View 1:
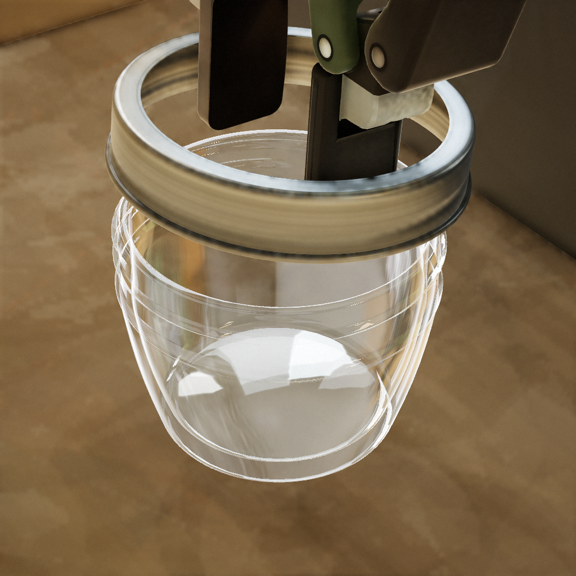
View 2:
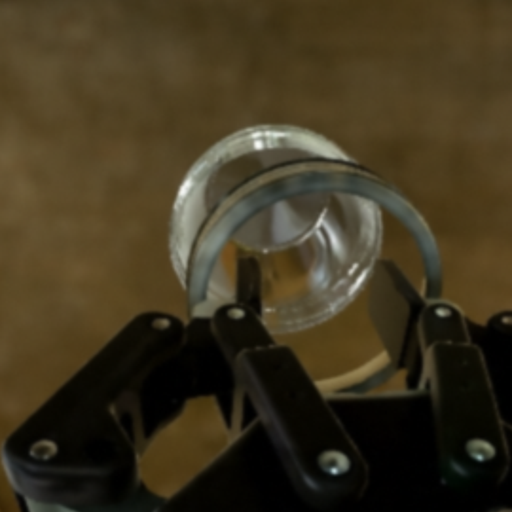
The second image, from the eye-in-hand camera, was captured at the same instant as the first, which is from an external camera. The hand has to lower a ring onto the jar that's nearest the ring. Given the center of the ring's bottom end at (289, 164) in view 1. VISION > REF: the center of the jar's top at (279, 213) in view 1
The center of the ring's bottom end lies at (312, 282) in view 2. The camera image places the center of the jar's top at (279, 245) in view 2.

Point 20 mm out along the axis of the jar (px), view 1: (280, 146)
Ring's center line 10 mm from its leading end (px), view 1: (292, 128)
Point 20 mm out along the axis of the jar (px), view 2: (284, 269)
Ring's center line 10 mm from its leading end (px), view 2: (316, 294)
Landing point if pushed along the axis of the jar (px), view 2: (303, 255)
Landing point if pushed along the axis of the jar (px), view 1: (287, 237)

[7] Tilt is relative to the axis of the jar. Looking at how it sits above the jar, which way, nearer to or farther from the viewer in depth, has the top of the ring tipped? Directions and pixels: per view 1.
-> Away from the viewer

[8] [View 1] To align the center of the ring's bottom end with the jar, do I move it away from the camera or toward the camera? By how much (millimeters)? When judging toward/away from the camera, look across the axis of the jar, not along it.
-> Away, 10.7 mm

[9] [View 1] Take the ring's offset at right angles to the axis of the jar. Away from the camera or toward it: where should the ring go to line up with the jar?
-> Away from it

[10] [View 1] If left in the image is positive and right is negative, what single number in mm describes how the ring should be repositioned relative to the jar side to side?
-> +2.1 mm

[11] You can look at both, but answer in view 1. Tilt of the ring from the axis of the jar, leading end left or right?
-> Left

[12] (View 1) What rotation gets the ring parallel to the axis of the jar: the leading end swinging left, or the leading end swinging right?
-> Right

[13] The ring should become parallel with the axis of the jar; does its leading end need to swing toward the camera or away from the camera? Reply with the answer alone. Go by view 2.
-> Toward

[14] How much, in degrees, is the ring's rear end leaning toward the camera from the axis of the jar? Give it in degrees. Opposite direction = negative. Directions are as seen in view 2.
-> +5

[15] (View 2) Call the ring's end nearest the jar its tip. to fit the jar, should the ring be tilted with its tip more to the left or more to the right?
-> right

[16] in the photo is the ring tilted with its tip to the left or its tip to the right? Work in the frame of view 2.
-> left
